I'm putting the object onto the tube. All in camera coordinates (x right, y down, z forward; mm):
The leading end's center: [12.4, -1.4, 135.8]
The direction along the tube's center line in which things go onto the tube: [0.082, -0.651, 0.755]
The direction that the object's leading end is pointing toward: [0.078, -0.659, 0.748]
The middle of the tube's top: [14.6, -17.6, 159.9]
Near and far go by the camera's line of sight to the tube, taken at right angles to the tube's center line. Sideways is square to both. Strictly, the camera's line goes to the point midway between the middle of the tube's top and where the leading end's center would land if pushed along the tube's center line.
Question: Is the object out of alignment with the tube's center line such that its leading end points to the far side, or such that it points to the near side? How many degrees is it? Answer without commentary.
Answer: near side, 1 degree
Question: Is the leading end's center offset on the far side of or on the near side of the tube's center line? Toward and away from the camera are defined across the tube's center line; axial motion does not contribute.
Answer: near side
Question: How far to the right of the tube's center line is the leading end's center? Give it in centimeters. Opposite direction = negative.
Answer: +0.03
